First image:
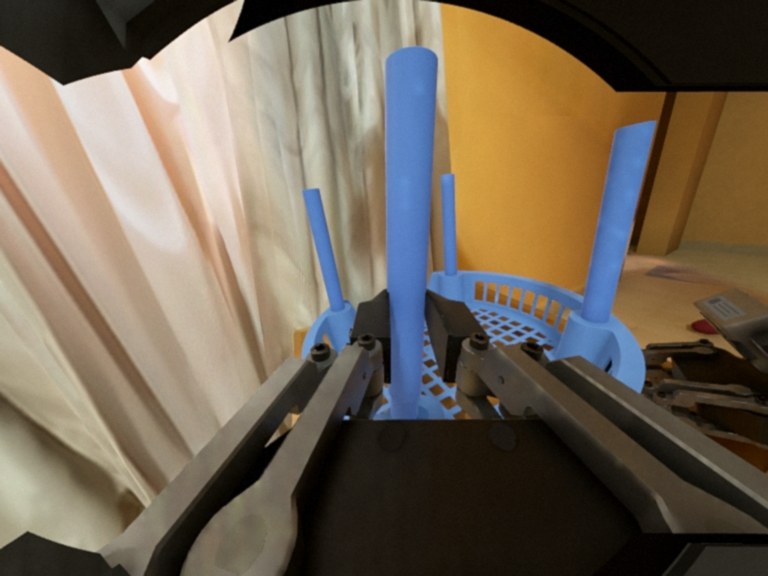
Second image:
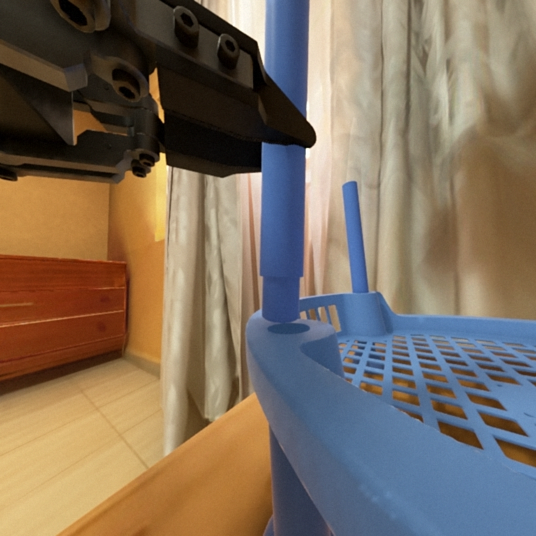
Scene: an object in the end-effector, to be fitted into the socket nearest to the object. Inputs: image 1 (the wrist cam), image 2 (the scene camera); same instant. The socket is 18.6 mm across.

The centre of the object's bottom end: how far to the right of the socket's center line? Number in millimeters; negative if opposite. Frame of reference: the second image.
-3

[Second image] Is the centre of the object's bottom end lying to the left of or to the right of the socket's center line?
Left

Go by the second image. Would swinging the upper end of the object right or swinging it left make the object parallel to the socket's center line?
Left

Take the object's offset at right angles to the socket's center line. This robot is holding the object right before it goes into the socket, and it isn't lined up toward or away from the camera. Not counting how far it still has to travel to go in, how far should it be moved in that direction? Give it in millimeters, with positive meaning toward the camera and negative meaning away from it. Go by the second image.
+6 mm

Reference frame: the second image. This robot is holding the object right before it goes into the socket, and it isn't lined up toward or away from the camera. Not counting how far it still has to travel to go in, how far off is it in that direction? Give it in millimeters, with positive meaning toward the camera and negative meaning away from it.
-6 mm

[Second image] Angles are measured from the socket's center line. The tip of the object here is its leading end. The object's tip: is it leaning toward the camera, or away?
away

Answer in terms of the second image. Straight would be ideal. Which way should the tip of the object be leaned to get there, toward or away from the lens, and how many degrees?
Toward the lens, 5°
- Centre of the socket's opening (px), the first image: (415, 416)
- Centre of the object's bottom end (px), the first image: (404, 413)
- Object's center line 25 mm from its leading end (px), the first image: (404, 383)
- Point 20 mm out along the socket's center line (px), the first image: (412, 394)
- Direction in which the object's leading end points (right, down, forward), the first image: [0.01, 0.94, 0.33]
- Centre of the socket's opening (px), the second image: (288, 327)
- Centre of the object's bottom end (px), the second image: (280, 317)
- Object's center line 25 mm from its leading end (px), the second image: (281, 265)
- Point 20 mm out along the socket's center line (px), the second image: (285, 282)
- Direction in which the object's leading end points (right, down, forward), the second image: [-0.02, 1.00, 0.00]
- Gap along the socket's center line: 3 mm
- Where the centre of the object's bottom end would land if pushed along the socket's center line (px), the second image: (280, 324)
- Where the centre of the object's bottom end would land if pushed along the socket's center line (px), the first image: (404, 417)
